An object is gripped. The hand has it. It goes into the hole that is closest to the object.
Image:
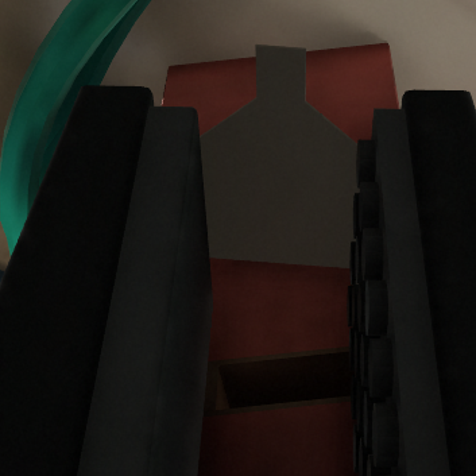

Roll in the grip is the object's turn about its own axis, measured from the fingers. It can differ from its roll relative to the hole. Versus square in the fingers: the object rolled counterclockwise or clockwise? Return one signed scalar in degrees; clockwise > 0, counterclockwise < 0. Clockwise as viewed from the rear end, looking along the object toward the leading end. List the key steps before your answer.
Across its leading end, its midline runs from [197, 272] to [360, 284]
Square in the fingers, that would run from [196, 278] to [360, 278]
So it's rolled about 6° clockwise
Final answer: +6
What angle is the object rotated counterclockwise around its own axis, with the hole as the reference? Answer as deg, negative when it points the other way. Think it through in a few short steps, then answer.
Across its leading end, its midline runs from [197, 272] to [360, 284]
Matched to the hole, that would run from [196, 279] to [360, 277]
So it's rolled about 7° clockwise
Final answer: -7
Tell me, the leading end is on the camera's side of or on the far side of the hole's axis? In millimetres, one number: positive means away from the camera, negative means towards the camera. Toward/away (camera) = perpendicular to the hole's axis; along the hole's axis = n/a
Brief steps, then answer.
Leading end at [278, 278], hole at [295, 378]
Gap along the axis ≈ 11.6 mm
Pushed straight in, it lands at [298, 377]
Its miss has a component of 0.2 px away from the camera
Scale that way ≈ 9.49 px/mm
Offset = 0.2 / 9.49 = 0.0 mm
Final answer: 0.0
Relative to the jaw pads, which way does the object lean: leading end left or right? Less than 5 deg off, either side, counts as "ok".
ok
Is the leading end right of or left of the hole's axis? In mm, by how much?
right, 0.3 mm
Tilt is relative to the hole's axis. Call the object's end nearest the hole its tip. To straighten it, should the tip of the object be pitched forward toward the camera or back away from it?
The tip should be pitched forward toward the camera.
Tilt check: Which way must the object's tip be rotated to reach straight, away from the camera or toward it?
The tip must be rotated 2° toward the camera.
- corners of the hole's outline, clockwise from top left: [218, 365], [372, 348], [376, 393], [215, 410]
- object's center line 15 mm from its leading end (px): [277, 114]
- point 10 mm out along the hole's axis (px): [278, 294]
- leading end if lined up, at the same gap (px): [275, 279]
